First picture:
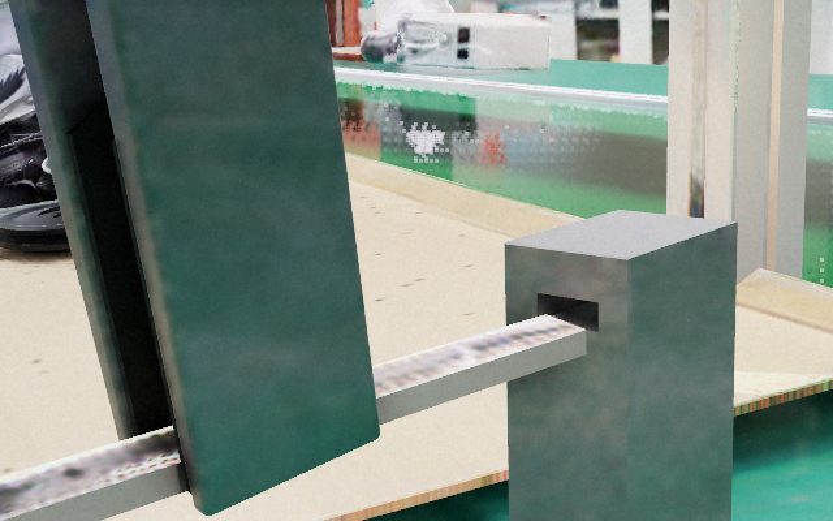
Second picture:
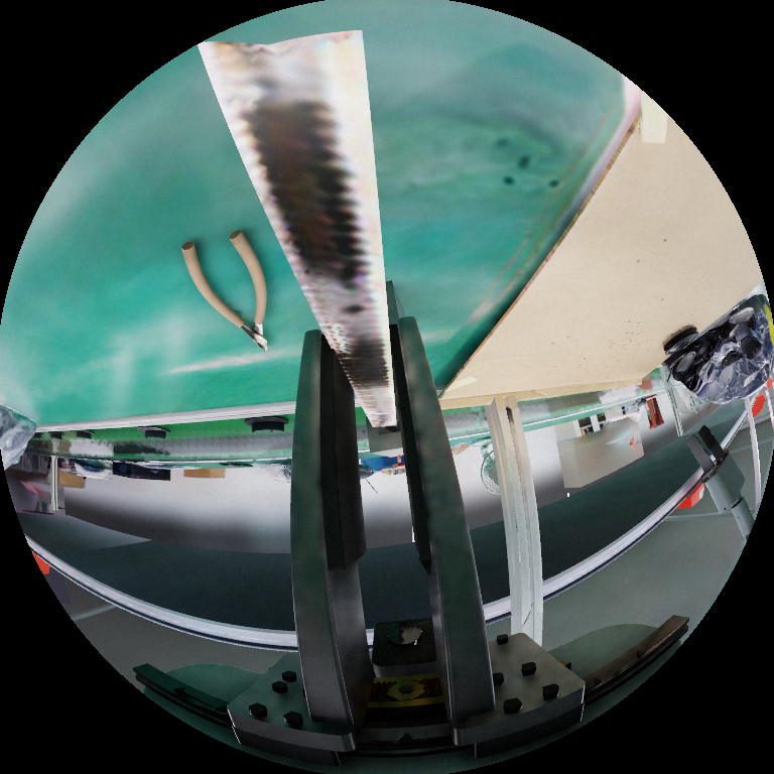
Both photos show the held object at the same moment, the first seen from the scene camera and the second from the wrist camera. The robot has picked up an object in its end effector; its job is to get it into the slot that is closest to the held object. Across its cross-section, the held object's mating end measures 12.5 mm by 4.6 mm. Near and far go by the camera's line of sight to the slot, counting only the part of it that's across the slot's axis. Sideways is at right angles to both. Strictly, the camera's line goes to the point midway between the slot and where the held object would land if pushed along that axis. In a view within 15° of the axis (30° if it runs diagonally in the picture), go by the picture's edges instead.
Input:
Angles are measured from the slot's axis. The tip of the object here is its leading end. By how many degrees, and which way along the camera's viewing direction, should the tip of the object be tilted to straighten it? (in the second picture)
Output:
8° toward the camera

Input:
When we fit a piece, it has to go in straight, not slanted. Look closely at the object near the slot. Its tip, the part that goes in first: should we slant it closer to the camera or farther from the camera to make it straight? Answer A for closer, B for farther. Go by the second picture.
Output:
A

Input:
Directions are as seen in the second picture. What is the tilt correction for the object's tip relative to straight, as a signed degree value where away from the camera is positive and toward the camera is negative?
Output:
-8°

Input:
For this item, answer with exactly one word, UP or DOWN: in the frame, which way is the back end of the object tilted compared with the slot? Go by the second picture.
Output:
UP

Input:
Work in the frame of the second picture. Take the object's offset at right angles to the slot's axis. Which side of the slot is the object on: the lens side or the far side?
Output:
the far side

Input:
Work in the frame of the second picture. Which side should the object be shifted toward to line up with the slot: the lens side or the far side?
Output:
the lens side

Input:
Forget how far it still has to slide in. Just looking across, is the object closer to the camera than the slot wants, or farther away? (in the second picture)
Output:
farther away

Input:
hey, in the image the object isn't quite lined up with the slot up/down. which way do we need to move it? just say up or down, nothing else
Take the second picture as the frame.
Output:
down
